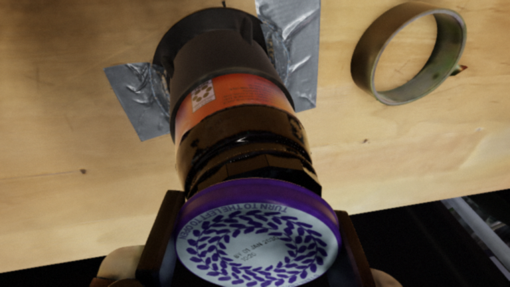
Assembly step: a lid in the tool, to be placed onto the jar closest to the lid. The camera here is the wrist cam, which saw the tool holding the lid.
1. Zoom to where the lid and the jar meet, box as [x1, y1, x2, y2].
[130, 27, 390, 287]
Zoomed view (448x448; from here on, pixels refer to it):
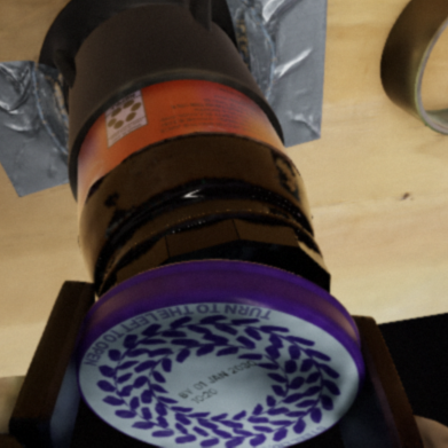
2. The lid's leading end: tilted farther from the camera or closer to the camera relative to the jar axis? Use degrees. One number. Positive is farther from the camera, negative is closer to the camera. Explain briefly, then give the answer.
Leading end at (218, 355)
10 mm back along its center line: (218, 395)
If it were straight, that would be at (228, 395)
The difference has a component of 1.7 px closer to the camera
At about 2.09 px/mm, that's 1.7 / 2.09 = 0.8 mm
Its back end leans asin(0.8 / 10) = 5° that way, so its leading end points farther from the camera
Final answer: 5
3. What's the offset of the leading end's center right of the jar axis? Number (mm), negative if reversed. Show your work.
Leading end at (218, 355), jar at (221, 323)
Gap along the axis ≈ 8.7 mm
Pushed straight on, it lands at (211, 325)
Its miss has a component of 10.8 px left
Scale that way ≈ 3.93 px/mm
Offset = 10.8 / 3.93 = 2.7 mm
Final answer: -2.7
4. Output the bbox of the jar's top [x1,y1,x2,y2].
[102, 240, 330, 385]
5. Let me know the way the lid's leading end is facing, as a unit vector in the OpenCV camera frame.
[0.02, -0.61, 0.79]
